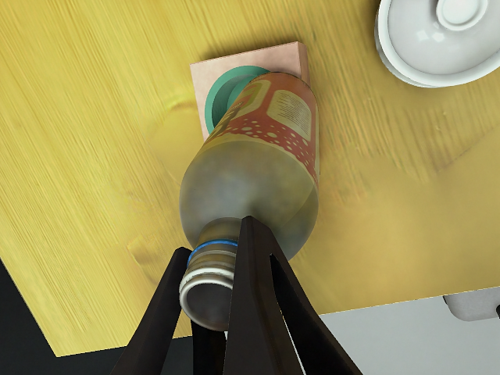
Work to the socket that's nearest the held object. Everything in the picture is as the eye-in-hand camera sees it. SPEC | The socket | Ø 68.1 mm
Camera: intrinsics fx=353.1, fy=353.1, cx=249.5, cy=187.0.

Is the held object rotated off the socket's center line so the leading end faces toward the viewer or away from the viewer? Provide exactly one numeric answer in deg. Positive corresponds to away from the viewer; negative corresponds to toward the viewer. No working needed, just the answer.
+4.0
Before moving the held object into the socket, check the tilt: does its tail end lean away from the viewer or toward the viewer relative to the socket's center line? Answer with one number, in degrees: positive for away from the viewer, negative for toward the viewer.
-4.0
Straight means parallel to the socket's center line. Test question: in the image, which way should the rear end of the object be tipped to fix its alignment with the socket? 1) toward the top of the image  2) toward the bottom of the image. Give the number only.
1
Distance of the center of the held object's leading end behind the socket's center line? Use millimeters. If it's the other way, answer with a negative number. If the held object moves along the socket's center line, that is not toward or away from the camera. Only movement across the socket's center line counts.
-27.8
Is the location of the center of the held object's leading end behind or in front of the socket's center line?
in front
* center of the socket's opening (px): (248, 116)
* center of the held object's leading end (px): (276, 113)
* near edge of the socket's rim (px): (285, 103)
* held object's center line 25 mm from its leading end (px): (273, 124)
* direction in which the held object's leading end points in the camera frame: [0.17, -0.50, 0.85]
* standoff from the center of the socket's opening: 10.9 mm
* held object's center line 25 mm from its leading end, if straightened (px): (268, 116)
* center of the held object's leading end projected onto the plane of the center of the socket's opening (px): (280, 112)
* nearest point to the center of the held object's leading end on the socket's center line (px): (243, 117)
